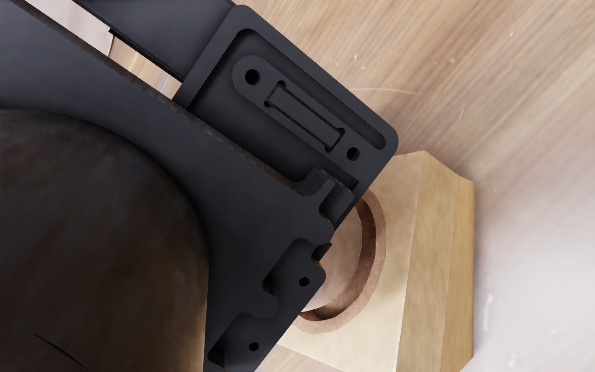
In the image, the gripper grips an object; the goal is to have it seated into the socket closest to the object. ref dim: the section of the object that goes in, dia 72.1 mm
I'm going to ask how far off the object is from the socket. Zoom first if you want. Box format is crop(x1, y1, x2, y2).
crop(200, 112, 460, 372)
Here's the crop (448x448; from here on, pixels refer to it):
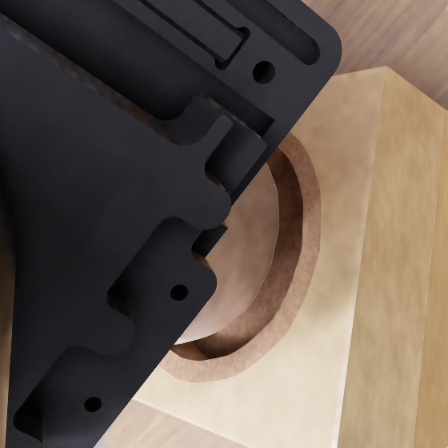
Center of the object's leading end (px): (176, 224)
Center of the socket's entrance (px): (211, 239)
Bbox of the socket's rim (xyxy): [138, 132, 303, 359]
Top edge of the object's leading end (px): (212, 118)
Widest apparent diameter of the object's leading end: 229 px
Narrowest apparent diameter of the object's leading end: 186 px
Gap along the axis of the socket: 12.2 mm
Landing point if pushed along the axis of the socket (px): (204, 234)
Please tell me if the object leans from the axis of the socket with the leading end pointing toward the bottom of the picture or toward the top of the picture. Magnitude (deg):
Up, 1 deg
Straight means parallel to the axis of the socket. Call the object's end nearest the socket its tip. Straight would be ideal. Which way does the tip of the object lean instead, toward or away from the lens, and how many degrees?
Away from the lens, 18°
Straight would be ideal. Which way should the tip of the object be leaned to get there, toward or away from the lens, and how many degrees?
Toward the lens, 18°
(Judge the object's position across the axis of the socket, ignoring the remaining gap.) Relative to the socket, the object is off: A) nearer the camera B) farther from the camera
B
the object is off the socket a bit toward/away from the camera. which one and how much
away, 3.9 mm
